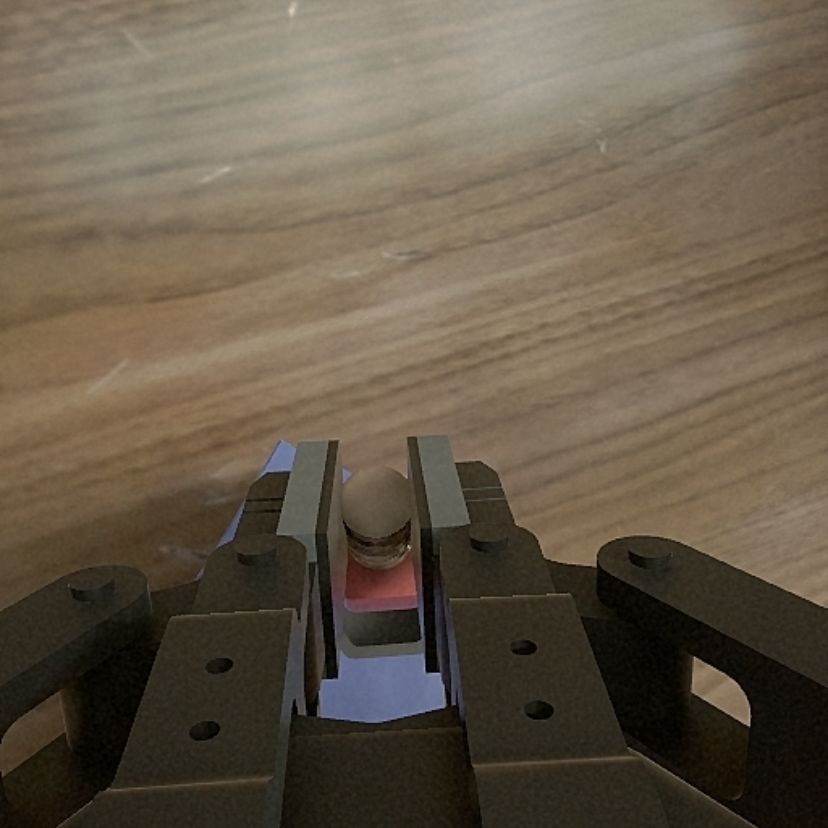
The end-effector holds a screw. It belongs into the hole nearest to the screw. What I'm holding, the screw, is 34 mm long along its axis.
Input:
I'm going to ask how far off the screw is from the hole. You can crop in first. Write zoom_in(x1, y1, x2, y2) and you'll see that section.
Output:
zoom_in(250, 500, 480, 730)
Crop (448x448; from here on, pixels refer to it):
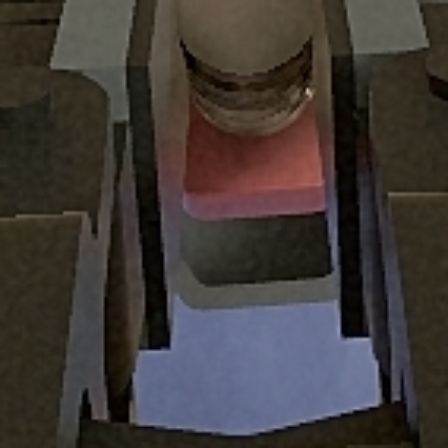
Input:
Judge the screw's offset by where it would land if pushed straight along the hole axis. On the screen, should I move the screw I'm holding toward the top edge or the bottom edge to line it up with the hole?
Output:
bottom
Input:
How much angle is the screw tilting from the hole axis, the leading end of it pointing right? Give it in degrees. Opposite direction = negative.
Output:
-1
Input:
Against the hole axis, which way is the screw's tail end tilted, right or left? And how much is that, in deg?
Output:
Right, 1°
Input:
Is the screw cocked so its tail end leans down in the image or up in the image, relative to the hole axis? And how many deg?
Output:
Down, 1°
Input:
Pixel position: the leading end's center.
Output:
[253, 106]
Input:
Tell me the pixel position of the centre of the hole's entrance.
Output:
[258, 172]
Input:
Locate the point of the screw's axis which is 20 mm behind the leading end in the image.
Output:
[249, 47]
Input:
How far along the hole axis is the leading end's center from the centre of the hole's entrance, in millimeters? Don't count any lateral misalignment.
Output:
Hard to tell from nearly end-on: roughly 10 to 31 mm. A side view would help.
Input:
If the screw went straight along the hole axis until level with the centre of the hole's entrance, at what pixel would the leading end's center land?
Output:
[259, 155]
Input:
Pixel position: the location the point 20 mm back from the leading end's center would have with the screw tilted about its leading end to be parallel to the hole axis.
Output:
[246, 44]
